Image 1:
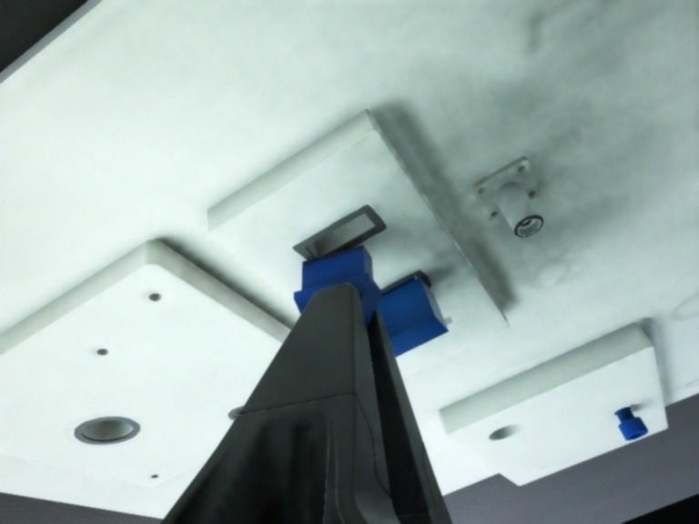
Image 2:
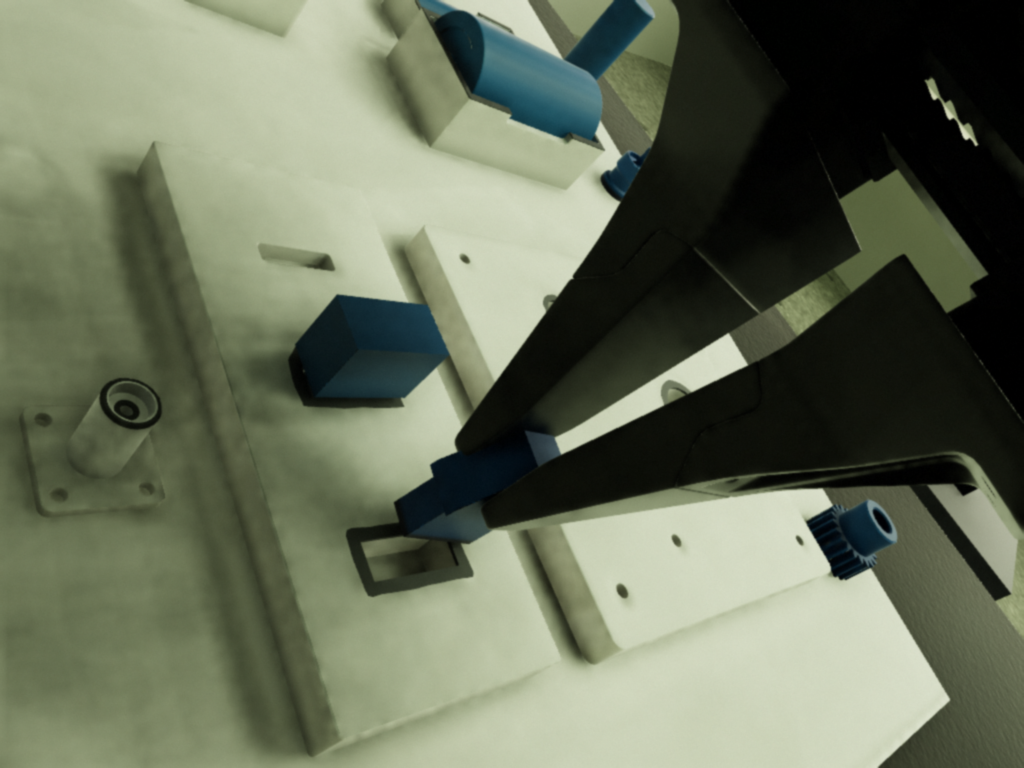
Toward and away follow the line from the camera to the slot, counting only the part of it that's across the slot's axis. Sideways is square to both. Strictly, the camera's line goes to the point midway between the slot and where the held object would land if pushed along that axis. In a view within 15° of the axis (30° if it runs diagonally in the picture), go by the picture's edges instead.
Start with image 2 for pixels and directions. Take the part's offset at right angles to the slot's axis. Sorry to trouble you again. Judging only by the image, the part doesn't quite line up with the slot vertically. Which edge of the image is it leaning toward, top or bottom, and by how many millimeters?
Top, 2 mm
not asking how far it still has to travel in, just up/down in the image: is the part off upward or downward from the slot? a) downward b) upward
b
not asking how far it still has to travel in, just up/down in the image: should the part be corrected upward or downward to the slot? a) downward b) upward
a
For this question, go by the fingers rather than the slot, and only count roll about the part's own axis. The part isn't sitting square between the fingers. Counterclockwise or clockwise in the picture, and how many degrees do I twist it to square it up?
Counterclockwise, 5.2°
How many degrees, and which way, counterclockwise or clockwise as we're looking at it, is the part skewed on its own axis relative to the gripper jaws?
5.2 degrees clockwise
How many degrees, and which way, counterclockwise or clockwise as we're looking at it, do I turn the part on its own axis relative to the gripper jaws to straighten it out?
5.2 degrees counterclockwise
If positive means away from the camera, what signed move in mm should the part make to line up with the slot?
-5 mm
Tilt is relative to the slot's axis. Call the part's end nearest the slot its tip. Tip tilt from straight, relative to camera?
11.0° toward the camera.
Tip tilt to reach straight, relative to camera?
11.0° away from the camera.
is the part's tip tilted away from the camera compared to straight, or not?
no
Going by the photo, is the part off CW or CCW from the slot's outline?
It's off 5.6° CW.
